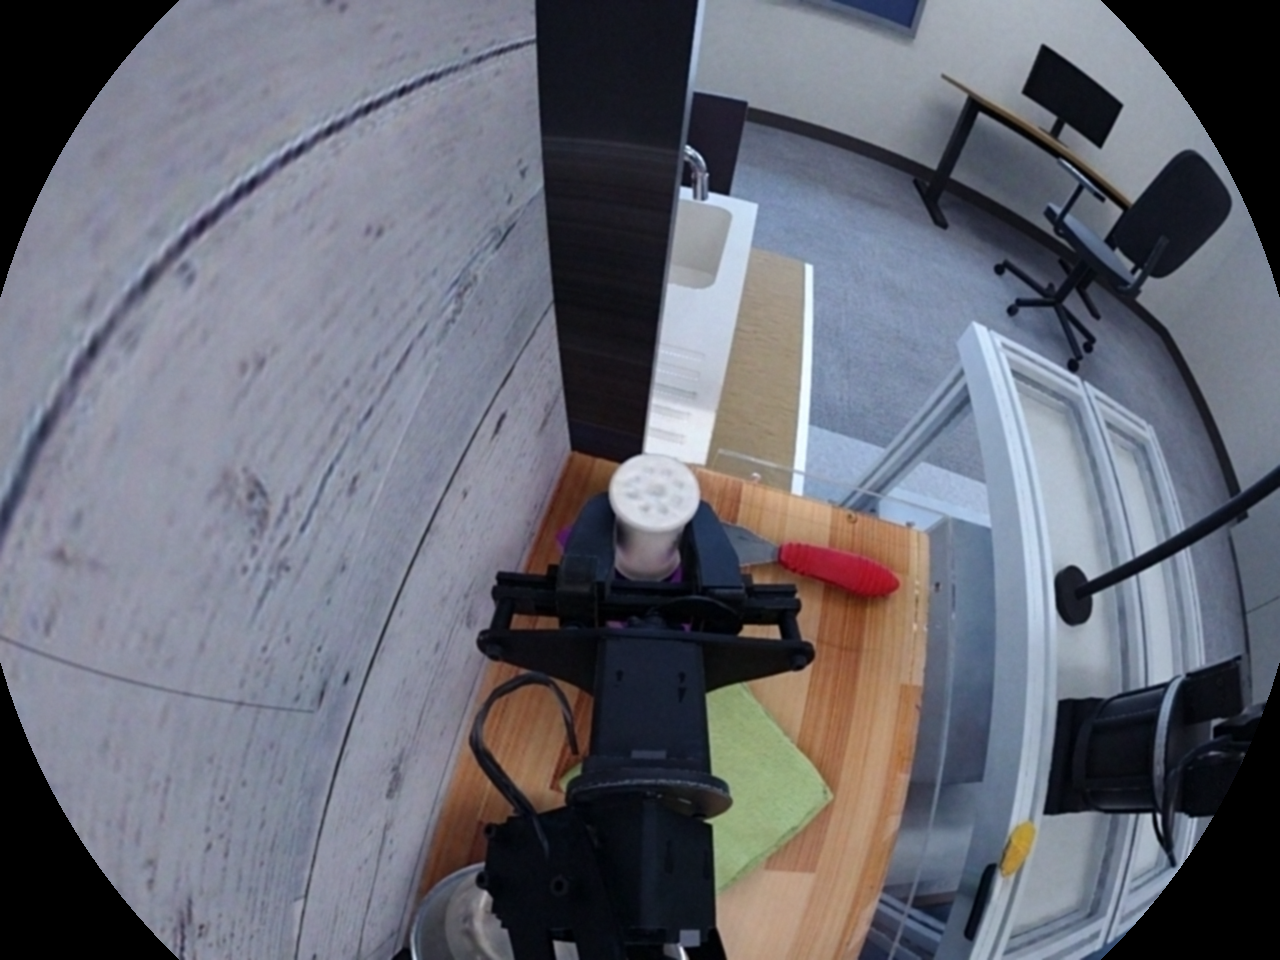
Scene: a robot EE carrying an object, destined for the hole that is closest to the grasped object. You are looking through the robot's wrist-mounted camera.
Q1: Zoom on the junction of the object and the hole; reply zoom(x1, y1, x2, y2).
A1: zoom(580, 470, 760, 650)
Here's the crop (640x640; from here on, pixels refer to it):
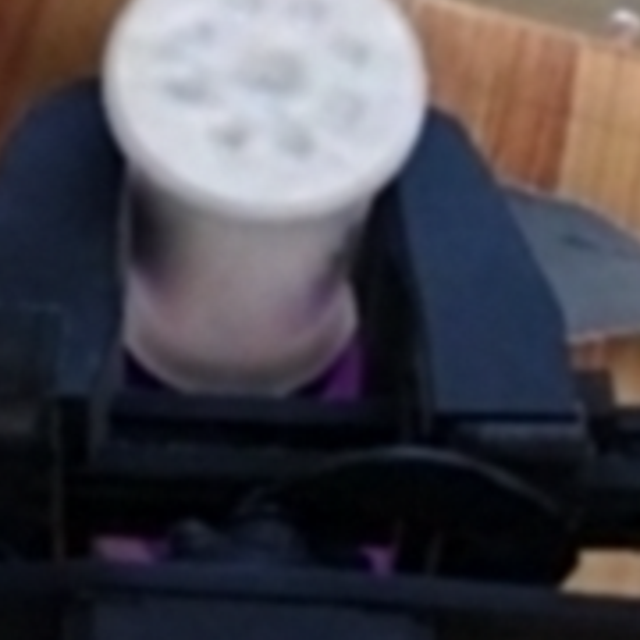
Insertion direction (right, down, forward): [-0.06, 0.47, 0.88]
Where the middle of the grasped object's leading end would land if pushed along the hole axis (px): (225, 325)

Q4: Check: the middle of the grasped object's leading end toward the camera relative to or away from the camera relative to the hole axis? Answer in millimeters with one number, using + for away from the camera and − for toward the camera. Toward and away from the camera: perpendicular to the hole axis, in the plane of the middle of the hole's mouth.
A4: -2.3

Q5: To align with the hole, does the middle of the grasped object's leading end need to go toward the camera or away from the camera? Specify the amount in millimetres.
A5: 2.3 mm away
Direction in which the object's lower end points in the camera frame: [-0.05, 0.53, 0.85]

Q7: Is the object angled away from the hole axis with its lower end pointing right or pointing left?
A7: Right

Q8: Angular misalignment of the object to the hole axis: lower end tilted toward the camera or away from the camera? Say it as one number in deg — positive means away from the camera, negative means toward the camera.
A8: -4
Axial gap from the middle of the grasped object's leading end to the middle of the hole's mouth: 15.5 mm
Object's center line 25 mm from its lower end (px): (248, 193)
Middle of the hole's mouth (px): (228, 309)
